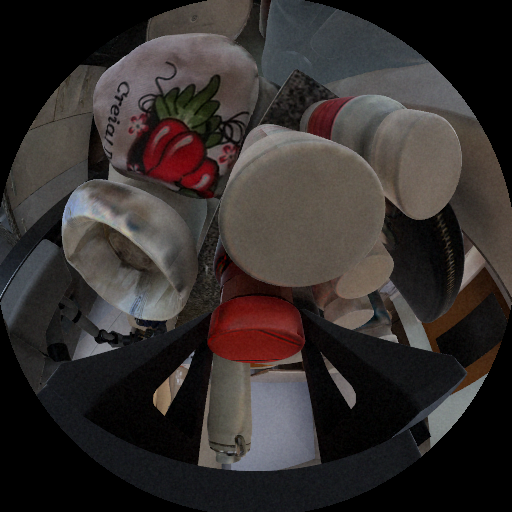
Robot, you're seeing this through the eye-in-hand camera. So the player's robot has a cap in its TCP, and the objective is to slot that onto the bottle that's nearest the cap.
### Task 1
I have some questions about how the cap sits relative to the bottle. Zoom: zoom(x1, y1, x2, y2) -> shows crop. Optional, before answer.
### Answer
zoom(200, 270, 360, 430)
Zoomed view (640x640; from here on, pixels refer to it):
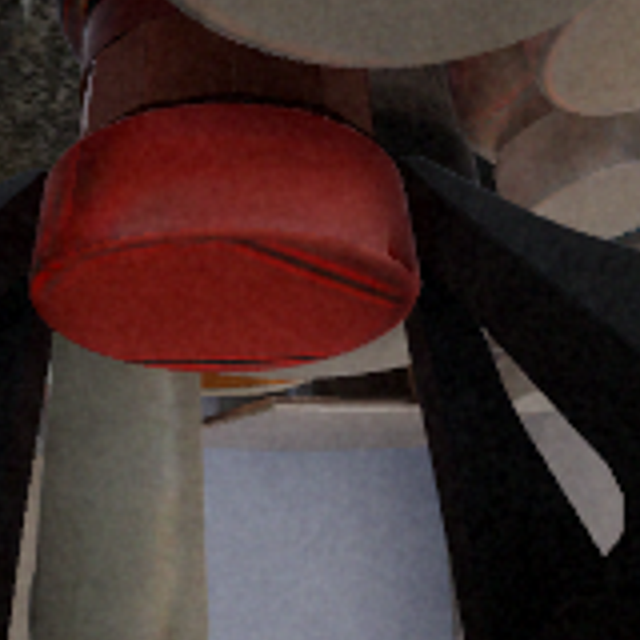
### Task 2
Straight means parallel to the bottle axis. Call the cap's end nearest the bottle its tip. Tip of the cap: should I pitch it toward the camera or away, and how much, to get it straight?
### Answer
Toward, 4°
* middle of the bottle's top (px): (228, 178)
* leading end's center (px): (224, 208)
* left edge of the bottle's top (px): (78, 177)
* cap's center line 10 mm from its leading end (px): (225, 276)
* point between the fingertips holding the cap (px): (223, 206)
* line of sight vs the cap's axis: 60 degrees
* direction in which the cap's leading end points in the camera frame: [-0.01, -0.63, 0.78]
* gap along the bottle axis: 0.0046 m
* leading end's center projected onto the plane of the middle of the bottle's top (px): (223, 178)
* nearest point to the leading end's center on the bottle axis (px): (228, 208)
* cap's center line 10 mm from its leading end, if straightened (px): (225, 278)
